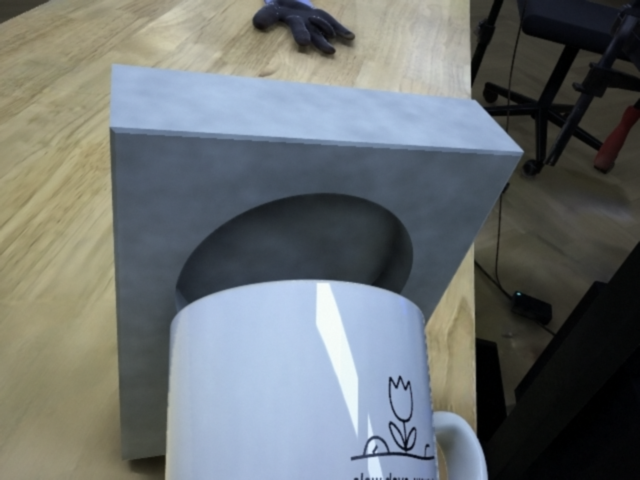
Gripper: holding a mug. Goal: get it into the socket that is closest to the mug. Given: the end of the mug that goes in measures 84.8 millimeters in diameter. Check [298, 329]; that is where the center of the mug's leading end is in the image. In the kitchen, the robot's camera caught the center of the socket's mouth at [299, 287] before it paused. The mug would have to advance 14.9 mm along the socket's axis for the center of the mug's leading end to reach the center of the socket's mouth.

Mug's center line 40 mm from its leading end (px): [302, 455]
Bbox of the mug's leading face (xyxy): [170, 277, 422, 364]
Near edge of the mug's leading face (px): [271, 278]
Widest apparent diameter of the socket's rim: 244 px
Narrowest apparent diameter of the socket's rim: 155 px
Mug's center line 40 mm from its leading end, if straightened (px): [330, 440]
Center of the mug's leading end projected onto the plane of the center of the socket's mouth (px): [289, 296]
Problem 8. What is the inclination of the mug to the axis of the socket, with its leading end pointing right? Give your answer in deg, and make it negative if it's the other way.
+14
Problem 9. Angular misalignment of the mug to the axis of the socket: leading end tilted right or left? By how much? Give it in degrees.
Right, 14 degrees
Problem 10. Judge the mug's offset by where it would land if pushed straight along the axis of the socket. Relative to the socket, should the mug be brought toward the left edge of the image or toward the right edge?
It should be brought toward the right edge.
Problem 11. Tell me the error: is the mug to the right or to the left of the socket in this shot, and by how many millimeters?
To the left, 4.5 millimeters
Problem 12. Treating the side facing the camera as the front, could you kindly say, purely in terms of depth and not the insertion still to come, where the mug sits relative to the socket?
Behind it
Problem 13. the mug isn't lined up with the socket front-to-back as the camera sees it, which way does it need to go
forward, toward the camera
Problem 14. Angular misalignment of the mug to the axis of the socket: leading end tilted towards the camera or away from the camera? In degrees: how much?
Towards, 15 degrees
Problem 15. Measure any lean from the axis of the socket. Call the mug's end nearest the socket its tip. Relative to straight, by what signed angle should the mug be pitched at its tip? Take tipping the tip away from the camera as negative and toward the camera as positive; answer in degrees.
-15°
